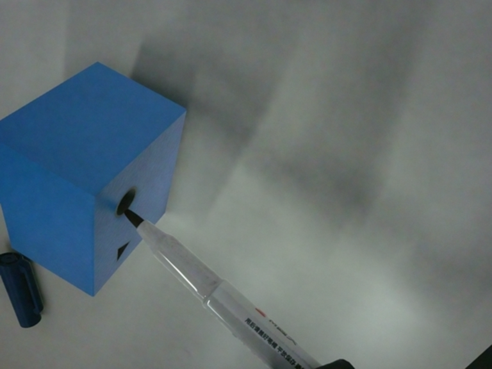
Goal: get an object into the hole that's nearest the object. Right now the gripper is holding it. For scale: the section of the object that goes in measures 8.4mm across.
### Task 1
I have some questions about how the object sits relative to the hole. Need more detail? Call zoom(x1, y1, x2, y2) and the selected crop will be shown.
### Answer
zoom(90, 160, 220, 290)
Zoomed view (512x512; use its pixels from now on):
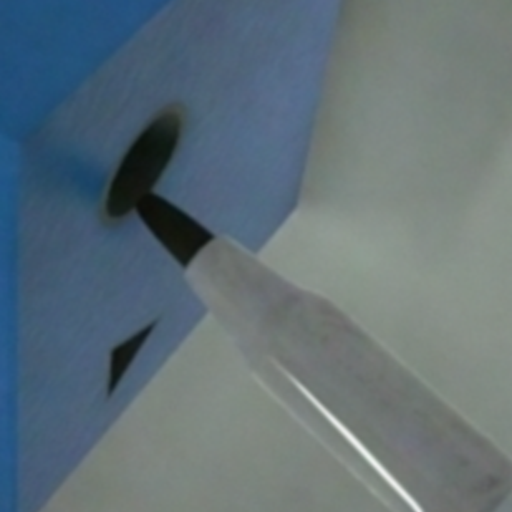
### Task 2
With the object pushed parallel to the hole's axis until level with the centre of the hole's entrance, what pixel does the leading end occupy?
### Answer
[138, 196]
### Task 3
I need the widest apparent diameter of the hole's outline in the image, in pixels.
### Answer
122
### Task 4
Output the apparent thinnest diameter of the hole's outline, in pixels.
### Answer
40
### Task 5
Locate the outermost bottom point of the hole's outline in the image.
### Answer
[111, 217]
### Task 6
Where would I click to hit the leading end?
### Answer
[139, 197]
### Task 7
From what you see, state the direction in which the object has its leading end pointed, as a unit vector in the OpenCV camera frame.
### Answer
[-0.75, -0.64, 0.14]
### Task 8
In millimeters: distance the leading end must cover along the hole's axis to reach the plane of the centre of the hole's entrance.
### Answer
0.2 mm
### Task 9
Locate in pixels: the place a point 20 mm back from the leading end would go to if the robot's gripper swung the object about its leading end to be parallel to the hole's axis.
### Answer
[364, 326]
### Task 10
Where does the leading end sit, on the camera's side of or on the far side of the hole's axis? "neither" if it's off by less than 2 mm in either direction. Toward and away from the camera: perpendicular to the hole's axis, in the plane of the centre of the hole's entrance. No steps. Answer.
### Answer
far side
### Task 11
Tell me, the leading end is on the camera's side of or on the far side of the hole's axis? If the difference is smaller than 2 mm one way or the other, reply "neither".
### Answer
far side
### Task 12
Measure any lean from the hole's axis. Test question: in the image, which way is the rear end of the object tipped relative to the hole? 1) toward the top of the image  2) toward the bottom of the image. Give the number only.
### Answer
2
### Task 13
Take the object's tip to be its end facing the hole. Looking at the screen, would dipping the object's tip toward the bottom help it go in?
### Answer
Yes
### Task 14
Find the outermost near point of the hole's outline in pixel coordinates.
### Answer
[126, 154]
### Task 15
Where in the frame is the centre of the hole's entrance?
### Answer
[144, 164]
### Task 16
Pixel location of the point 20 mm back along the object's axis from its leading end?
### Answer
[330, 372]
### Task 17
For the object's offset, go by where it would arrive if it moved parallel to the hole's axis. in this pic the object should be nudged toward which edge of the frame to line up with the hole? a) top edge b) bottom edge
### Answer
a
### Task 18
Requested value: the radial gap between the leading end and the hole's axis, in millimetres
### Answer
3.5
